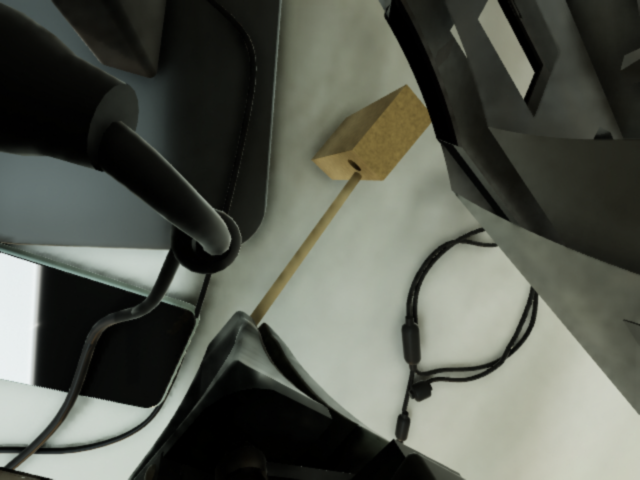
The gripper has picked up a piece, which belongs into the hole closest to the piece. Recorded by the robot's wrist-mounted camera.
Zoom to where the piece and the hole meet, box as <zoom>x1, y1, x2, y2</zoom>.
<zoom>300, 120, 400, 220</zoom>
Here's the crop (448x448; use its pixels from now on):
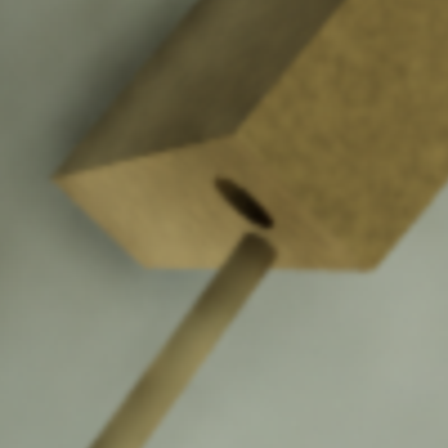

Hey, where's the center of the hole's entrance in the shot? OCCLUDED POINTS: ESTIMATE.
(243, 203)

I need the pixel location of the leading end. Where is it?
(260, 246)

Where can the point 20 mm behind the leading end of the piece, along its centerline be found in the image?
(153, 396)

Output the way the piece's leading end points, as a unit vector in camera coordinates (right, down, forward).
[0.57, -0.80, 0.19]

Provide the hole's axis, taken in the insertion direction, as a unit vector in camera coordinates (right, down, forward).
[0.64, -0.77, 0.02]

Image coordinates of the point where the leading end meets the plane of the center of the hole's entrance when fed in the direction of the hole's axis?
(279, 223)

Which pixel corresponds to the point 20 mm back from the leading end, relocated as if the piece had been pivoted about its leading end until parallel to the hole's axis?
(138, 394)

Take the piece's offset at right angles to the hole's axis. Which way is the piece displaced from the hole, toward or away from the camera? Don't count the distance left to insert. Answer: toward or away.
toward

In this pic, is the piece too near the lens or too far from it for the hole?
Too near

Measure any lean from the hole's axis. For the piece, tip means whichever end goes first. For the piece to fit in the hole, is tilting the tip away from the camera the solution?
No

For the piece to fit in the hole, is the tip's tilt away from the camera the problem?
Yes

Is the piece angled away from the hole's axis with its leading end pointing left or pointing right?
Left
